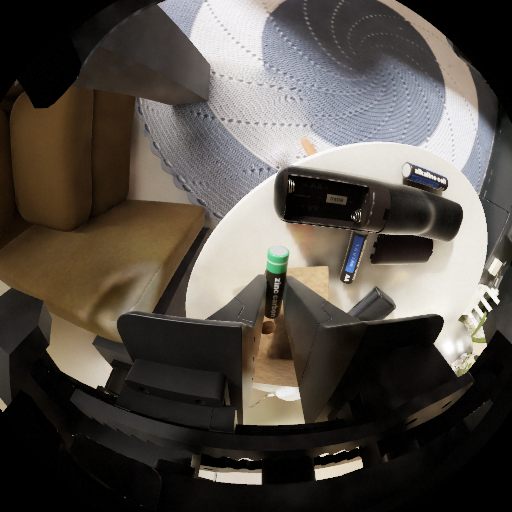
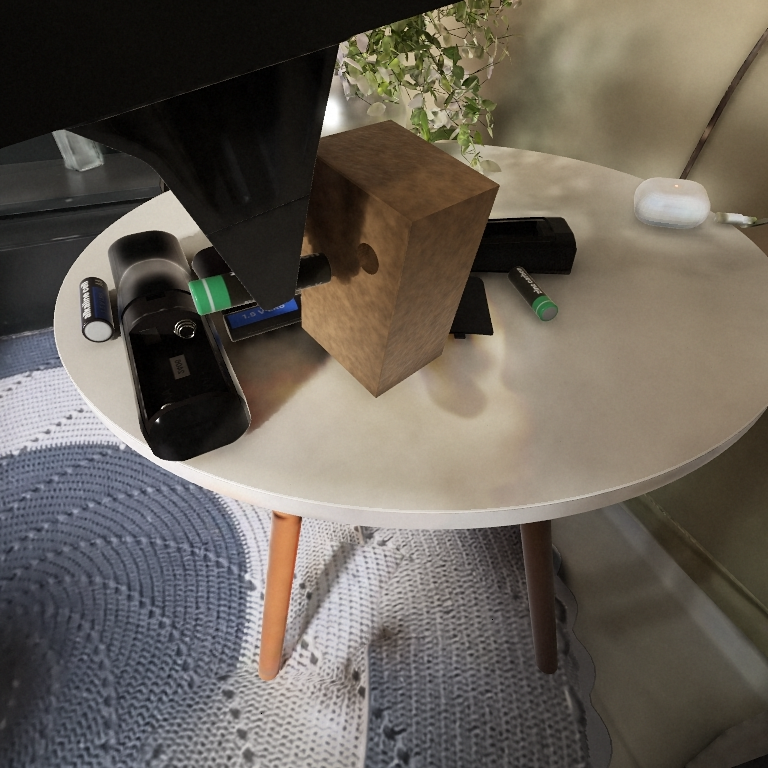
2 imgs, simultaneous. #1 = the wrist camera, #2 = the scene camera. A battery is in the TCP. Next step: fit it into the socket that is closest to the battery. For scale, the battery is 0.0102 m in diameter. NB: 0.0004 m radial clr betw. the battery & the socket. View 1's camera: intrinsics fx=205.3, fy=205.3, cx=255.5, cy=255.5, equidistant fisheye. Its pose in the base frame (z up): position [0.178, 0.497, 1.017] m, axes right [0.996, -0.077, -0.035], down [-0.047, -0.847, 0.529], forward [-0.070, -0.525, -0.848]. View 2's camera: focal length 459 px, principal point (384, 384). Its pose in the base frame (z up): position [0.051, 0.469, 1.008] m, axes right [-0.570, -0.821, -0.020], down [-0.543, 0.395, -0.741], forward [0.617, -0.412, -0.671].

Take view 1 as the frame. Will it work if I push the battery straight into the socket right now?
No. Swing the battery's tail end 14 deg left and 5 deg away from the camera, pivoting on its leading end. Shift the battery 4.6 mm left and 1.3 mm away from the camera. Then slide it straight in.
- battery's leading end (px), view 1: (271, 313)
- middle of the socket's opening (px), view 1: (267, 327)
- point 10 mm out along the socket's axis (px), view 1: (264, 317)
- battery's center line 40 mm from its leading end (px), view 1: (277, 258)
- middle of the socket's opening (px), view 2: (367, 259)
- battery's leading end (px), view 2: (329, 266)
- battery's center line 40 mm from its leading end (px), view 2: (207, 295)
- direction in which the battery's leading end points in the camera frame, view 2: [0.88, -0.32, 0.36]
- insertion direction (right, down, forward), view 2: [0.73, -0.47, 0.50]
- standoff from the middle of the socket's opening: 13.0 mm
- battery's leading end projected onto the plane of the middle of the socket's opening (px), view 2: (358, 253)
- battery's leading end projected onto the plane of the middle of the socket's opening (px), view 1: (274, 327)
